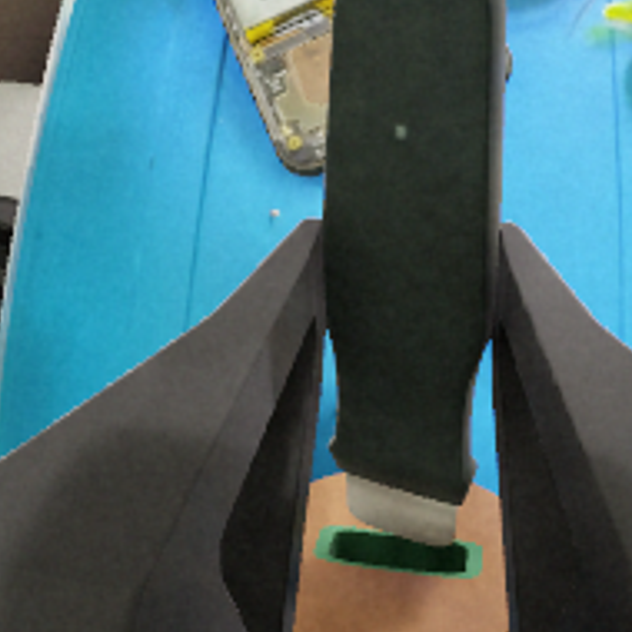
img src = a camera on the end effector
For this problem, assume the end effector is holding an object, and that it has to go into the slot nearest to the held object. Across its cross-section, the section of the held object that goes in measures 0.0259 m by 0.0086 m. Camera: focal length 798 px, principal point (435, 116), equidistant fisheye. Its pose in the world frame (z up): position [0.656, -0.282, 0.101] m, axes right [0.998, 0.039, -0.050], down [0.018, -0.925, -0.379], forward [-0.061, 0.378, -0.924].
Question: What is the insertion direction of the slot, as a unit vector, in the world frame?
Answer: [-0.05, -0.83, -0.55]
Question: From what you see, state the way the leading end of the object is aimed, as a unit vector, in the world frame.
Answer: [-0.06, -0.71, -0.70]
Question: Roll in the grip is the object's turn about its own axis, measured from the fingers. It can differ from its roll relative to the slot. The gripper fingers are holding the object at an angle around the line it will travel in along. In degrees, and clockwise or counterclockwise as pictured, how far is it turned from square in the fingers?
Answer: 20 degrees, clockwise
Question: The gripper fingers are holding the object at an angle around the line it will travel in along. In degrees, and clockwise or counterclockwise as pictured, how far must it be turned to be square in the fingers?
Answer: 20 degrees, counterclockwise
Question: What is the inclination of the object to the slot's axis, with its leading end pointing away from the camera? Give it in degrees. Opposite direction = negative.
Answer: +11
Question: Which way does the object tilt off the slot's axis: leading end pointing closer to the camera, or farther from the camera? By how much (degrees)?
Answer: farther, 11°
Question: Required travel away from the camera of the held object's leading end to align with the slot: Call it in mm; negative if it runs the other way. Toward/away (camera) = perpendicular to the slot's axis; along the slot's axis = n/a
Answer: +0.6
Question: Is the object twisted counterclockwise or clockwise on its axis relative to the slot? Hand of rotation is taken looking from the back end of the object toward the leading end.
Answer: clockwise
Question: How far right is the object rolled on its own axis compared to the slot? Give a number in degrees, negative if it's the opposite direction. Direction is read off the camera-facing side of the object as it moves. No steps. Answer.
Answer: -13
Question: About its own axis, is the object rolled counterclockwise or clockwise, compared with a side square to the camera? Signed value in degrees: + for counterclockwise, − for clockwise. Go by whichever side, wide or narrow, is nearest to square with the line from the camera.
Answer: -20
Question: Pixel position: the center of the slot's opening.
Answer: (398, 552)
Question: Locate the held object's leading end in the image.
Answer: (399, 535)
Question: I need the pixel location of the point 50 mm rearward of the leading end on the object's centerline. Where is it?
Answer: (407, 337)
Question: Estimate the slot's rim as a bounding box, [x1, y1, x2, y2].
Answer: [325, 527, 469, 576]
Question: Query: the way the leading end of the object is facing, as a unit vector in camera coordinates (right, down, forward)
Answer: [-0.05, 0.92, 0.38]
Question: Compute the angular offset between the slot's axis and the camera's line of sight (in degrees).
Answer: 47°
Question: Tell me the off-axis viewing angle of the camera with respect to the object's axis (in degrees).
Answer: 37°
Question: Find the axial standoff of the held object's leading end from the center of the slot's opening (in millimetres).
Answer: 5.1 mm
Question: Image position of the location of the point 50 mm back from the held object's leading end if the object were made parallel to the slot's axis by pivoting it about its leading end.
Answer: (411, 306)
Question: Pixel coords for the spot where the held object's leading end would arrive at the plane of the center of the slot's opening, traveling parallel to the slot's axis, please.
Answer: (398, 554)
